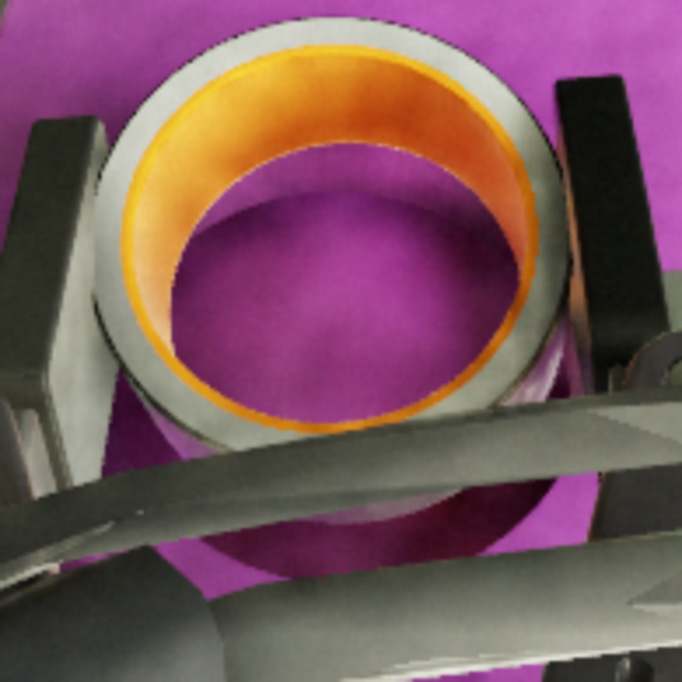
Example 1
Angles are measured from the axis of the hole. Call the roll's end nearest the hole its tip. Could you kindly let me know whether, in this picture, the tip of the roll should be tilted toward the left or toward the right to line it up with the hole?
The tip should be tilted toward the left.
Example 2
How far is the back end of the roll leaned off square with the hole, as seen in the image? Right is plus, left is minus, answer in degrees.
-5°
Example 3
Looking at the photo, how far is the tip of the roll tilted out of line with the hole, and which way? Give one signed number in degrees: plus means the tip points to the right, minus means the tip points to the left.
5°
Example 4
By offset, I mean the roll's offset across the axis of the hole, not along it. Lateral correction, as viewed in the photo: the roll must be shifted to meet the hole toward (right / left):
Right
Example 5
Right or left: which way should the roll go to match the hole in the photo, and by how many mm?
Right, 0.9 mm
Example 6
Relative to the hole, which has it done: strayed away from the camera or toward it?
away
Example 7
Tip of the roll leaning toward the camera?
No
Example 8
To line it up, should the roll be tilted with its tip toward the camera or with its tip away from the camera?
Tilt it 7° with its tip toward the camera.
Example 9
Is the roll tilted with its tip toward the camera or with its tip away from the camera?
It's tilted 7° with its tip away from the camera.
